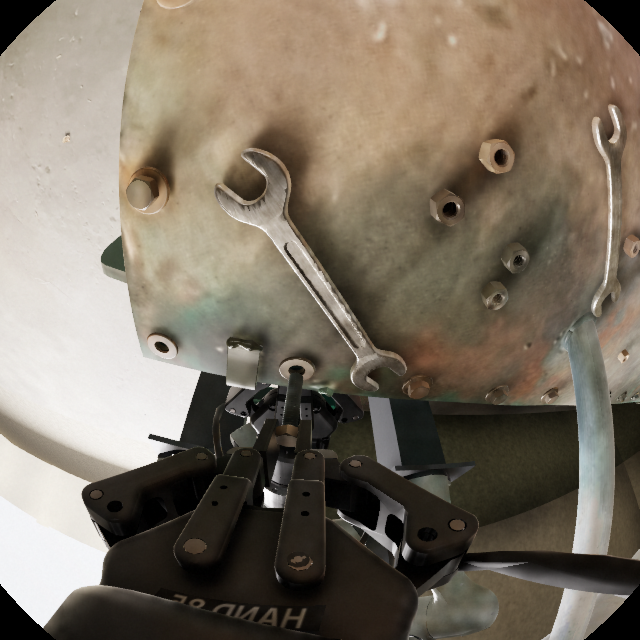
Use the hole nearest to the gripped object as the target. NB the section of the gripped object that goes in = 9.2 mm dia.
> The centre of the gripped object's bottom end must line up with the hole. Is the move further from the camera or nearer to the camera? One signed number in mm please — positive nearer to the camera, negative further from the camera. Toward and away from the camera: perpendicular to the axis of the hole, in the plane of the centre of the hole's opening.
-2

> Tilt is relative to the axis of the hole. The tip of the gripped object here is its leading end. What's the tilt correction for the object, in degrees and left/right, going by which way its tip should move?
3° left

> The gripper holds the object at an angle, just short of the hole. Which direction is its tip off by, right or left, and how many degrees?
Right, 3 degrees

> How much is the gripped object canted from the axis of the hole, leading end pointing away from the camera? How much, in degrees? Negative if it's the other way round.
0
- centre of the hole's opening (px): (296, 370)
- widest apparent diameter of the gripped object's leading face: 14 px
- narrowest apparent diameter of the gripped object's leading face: 9 px
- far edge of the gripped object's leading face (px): (296, 380)
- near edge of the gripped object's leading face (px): (296, 371)
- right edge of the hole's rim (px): (305, 371)
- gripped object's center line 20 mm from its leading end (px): (292, 402)
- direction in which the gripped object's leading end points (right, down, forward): [0.05, -0.62, 0.78]

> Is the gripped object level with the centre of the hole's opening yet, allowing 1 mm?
no
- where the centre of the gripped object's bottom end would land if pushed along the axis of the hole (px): (296, 369)
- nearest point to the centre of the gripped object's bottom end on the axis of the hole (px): (296, 377)
